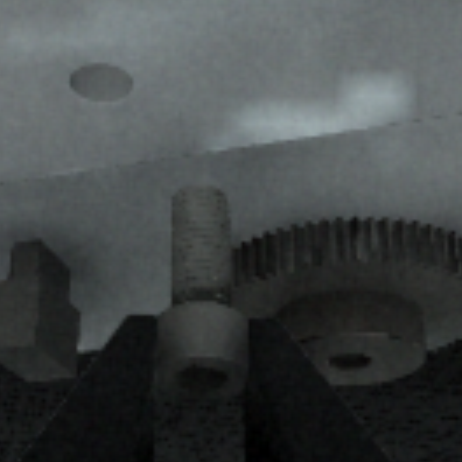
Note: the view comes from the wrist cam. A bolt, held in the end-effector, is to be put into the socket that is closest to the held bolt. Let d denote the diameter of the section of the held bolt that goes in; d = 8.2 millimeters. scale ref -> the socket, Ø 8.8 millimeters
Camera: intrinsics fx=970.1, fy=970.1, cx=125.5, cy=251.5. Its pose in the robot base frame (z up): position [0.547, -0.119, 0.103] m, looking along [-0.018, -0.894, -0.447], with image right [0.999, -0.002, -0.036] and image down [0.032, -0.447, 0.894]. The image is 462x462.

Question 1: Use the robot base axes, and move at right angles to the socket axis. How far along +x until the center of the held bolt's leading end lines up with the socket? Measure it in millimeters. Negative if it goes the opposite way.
-14.7

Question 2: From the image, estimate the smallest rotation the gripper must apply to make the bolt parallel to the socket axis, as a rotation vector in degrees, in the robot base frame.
[7, 0, 0]

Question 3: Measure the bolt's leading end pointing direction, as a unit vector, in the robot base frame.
[0.00, -0.11, -0.99]

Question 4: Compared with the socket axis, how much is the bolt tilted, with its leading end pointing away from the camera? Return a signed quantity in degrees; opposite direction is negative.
+7

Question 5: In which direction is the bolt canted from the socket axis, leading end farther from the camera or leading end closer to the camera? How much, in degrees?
7° farther

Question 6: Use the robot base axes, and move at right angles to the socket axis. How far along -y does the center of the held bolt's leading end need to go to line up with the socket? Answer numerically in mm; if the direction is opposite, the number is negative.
-8.0

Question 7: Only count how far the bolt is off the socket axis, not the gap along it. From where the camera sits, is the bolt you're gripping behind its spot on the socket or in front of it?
Behind

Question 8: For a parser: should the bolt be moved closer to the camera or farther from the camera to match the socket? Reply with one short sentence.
It should be moved closer to the camera.
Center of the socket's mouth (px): [101, 84]
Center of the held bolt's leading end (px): [200, 201]
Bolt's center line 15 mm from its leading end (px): [200, 291]
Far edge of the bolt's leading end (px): [198, 218]
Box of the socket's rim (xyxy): [70, 65, 132, 102]
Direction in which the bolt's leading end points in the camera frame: [0.04, -0.84, 0.55]
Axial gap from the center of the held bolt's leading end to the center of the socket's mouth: 14.2 mm
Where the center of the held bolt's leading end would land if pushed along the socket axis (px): [200, 119]
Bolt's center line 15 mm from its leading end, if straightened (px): [200, 296]
